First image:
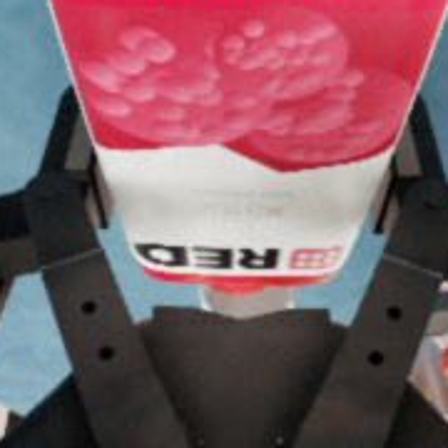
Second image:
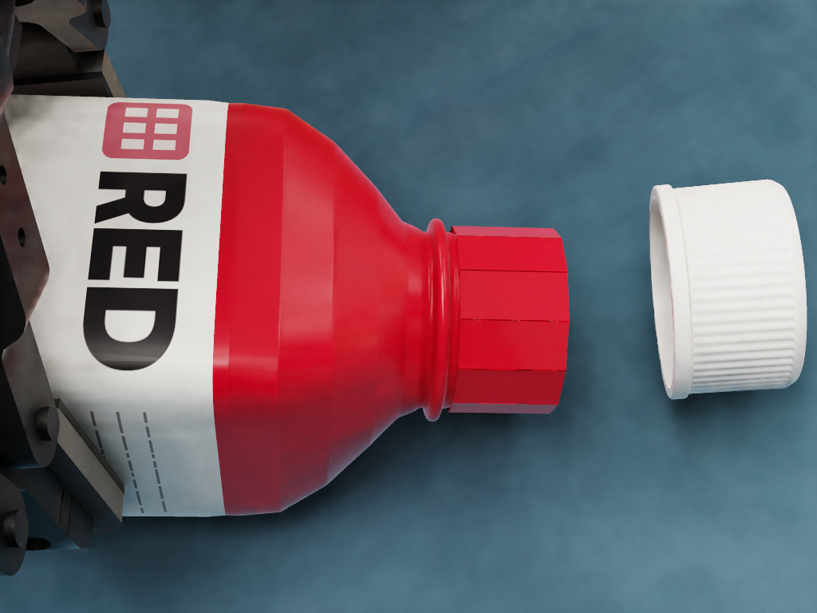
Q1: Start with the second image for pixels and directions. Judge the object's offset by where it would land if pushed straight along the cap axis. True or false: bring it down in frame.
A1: False
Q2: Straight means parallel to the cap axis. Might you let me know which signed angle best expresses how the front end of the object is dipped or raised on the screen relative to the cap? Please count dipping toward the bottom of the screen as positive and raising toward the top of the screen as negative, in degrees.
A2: +6°
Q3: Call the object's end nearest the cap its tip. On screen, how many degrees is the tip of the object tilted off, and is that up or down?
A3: 6°, down
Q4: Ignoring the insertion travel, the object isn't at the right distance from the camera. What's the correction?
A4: Move it farther from the camera.
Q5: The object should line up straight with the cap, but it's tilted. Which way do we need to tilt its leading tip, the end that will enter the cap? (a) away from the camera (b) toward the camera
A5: b
